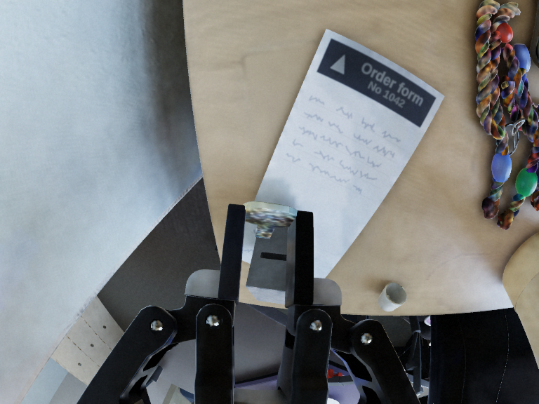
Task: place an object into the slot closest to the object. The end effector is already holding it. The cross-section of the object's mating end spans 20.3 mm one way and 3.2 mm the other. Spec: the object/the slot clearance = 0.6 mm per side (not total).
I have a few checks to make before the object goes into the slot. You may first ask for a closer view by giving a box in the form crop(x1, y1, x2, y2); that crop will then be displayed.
crop(160, 170, 310, 320)
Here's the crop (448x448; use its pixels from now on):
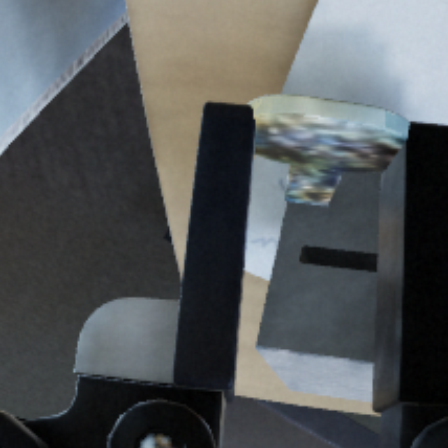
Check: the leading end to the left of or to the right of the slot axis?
Left
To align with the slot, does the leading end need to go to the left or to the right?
Right
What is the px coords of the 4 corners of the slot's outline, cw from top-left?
[302, 245], [396, 255], [393, 273], [298, 262]
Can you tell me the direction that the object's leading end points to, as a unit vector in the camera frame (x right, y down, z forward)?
[-0.09, 0.33, 0.94]
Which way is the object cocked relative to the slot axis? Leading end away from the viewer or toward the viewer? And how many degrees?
Away, 18°
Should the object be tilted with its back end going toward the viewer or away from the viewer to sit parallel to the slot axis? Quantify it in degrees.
Away, 18°
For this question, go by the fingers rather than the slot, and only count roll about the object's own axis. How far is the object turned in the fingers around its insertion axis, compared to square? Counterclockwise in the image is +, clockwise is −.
-3°
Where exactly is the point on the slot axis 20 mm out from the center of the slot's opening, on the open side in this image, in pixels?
[337, 222]
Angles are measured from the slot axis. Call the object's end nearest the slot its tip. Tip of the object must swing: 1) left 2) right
2
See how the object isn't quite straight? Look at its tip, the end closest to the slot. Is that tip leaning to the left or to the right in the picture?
Left
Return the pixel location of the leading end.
[307, 195]
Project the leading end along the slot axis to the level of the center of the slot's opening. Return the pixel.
[324, 249]
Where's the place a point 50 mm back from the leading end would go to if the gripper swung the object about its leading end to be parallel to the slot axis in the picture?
[255, 34]
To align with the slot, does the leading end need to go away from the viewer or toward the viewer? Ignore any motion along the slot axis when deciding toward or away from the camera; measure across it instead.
Toward
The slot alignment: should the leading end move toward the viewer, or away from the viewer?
Toward
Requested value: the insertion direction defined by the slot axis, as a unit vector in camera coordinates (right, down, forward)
[0.12, 0.56, 0.82]
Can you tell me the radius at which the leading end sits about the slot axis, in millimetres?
5.9 mm
